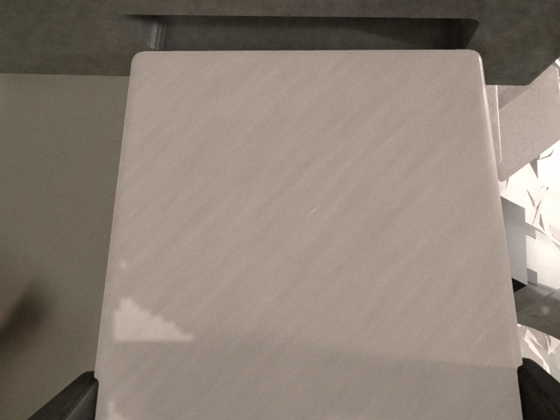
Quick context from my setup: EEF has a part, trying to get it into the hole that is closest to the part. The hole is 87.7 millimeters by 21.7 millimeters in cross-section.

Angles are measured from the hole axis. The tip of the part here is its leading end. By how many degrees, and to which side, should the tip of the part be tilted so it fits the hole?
3.6° to the right

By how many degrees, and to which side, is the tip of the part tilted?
3.6° to the left

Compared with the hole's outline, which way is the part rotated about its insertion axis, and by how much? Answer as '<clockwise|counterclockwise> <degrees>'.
clockwise 5.2

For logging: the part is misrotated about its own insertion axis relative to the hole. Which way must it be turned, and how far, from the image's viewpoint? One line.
counterclockwise 5.2 degrees

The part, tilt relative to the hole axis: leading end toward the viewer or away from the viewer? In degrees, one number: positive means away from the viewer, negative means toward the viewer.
4.7

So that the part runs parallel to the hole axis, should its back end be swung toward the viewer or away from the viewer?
Away

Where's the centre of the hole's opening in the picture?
(297, 36)

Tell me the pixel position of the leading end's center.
(308, 63)

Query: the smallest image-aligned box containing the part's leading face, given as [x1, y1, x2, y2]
[131, 45, 481, 78]

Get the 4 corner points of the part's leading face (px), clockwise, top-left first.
(131, 47), (481, 45), (459, 76), (155, 78)

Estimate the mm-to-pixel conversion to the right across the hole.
3.9

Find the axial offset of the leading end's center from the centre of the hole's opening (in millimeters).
7.2

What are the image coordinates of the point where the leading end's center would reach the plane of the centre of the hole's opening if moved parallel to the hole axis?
(309, 37)

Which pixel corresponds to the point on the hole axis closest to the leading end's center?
(295, 62)
